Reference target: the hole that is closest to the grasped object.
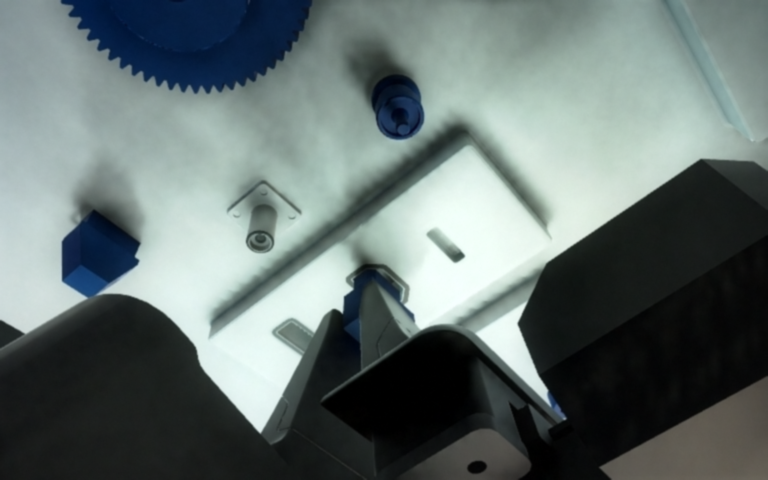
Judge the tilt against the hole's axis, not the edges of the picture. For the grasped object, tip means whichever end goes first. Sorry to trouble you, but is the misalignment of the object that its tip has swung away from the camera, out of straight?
Yes
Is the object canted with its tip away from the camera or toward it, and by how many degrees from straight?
Tip away from the camera, 4°
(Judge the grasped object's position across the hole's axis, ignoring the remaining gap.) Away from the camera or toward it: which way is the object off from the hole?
toward
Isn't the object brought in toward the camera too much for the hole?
Yes
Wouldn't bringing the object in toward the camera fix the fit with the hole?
No
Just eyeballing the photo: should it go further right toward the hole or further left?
It should go further right.
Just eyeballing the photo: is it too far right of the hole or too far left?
It's too far left.
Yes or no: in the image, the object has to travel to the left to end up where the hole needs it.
No
